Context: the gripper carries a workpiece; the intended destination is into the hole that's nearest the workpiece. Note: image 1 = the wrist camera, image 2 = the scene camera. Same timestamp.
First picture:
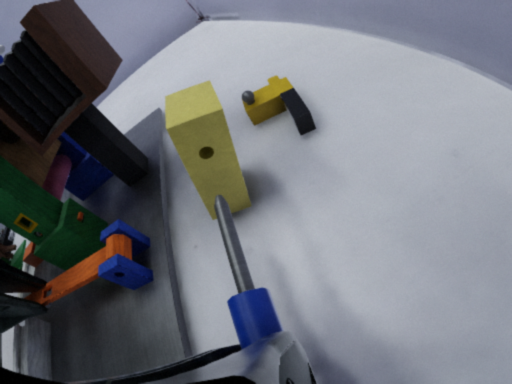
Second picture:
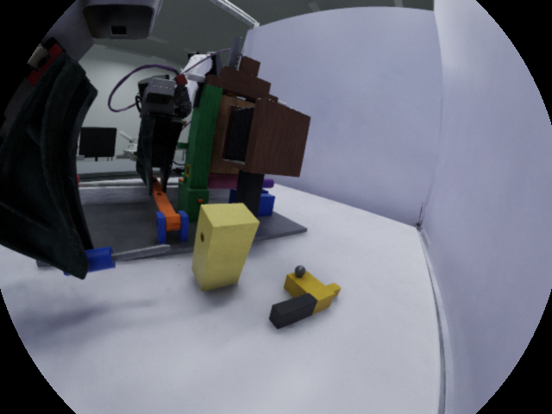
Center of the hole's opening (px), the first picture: (206, 152)
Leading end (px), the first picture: (218, 196)
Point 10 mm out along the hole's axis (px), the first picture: (209, 165)
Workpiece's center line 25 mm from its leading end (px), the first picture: (233, 249)
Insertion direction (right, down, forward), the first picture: [-0.30, -0.69, 0.65]
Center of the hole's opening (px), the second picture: (202, 237)
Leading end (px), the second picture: (170, 246)
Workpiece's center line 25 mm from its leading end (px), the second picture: (136, 253)
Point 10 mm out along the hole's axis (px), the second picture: (189, 238)
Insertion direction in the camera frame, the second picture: [0.75, -0.04, 0.66]
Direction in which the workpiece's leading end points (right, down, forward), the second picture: [0.80, -0.13, 0.59]
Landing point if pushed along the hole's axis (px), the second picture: (200, 243)
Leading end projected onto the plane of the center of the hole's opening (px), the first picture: (209, 162)
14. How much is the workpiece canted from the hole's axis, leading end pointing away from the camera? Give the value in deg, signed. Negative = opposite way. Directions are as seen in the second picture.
-6
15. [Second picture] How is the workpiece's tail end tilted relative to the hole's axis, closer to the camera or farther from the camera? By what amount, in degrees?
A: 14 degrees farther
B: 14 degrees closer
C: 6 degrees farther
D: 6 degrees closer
C
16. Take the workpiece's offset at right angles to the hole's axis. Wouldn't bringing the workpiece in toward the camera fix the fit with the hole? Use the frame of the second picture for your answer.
Yes
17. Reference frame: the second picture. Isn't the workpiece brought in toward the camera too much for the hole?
No
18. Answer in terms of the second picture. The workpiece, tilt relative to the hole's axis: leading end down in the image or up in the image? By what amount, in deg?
4 degrees up
